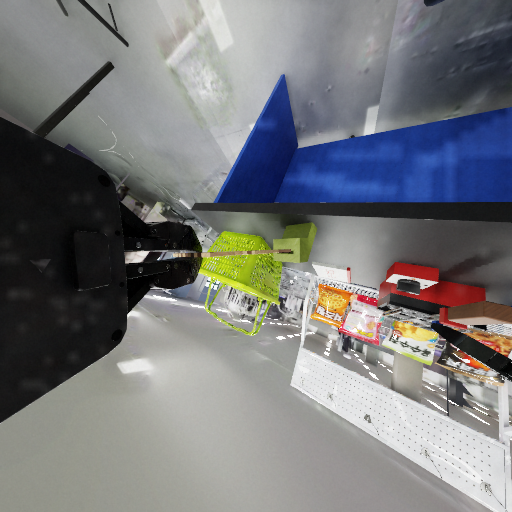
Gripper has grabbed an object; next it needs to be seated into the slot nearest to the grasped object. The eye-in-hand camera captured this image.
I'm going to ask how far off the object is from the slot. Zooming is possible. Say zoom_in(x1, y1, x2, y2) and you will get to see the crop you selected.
zoom_in(200, 210, 300, 310)
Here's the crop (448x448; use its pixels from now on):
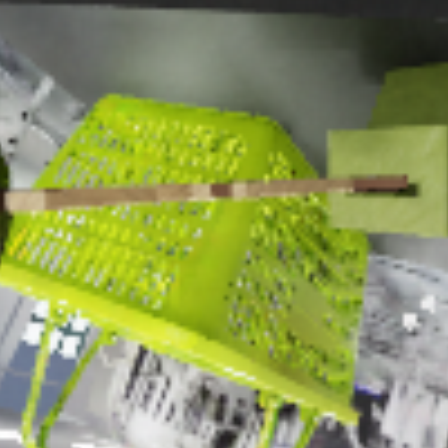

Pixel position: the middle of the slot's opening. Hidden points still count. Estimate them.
(380, 189)

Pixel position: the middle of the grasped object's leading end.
(348, 182)

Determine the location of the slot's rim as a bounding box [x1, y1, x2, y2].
[345, 181, 419, 197]

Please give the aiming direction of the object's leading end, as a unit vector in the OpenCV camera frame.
[0.73, -0.05, 0.68]

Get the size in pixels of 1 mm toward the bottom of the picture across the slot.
2.0

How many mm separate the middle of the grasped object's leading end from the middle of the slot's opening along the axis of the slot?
Unclear at this size: about 1 to 36 mm. A closer look would settle it.

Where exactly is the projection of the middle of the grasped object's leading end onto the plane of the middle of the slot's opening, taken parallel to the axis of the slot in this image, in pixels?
(364, 181)

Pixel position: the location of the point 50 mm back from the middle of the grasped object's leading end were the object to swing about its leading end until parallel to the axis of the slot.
(274, 185)

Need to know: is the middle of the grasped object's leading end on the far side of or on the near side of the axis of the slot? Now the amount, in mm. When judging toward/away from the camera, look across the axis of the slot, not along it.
Hard to tell from this view: somewhere between 2 mm to the far side and 14 mm to the far side. A closer look or another angle would help.

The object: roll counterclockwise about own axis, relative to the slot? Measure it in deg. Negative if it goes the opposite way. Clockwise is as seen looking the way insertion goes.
1.9

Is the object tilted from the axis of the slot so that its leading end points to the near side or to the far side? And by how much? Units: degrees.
far side, 1.9°

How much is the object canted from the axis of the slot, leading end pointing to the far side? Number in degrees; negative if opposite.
1.9
